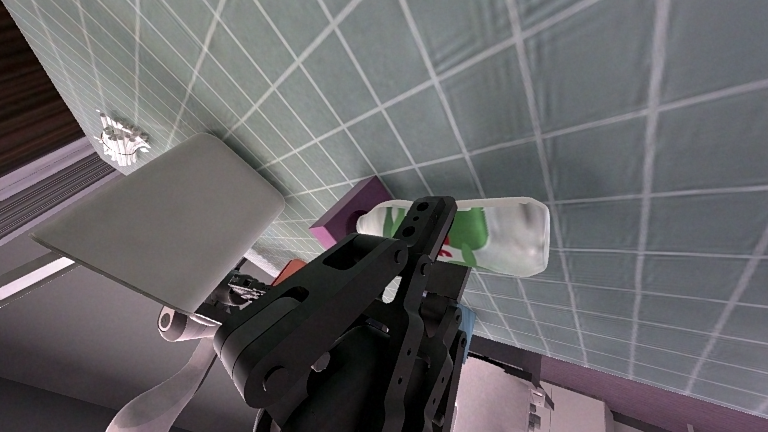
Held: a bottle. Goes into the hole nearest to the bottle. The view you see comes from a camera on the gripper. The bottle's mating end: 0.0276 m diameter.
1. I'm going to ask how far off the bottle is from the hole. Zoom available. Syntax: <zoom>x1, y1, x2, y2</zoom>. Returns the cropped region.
<zoom>300, 80, 500, 280</zoom>
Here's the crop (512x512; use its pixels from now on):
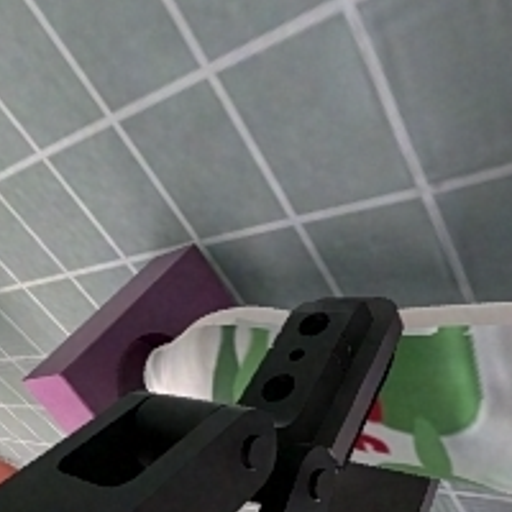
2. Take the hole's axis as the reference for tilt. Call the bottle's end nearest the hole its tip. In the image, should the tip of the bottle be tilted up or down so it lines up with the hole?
down
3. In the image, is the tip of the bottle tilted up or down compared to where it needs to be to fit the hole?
up
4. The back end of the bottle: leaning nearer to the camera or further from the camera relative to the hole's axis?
further
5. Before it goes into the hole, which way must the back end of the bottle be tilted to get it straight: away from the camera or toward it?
The back end must be tilted 7° toward the camera.
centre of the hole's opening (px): (159, 383)
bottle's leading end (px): (163, 373)
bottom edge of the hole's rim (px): (165, 433)
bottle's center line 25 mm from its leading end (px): (226, 377)
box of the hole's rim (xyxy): [116, 332, 197, 434]
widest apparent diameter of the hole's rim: 102 px
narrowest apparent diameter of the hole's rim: 81 px
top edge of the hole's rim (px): (153, 332)
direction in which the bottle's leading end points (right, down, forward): [-0.77, -0.02, 0.64]
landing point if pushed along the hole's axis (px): (159, 373)
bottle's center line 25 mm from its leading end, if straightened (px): (219, 366)
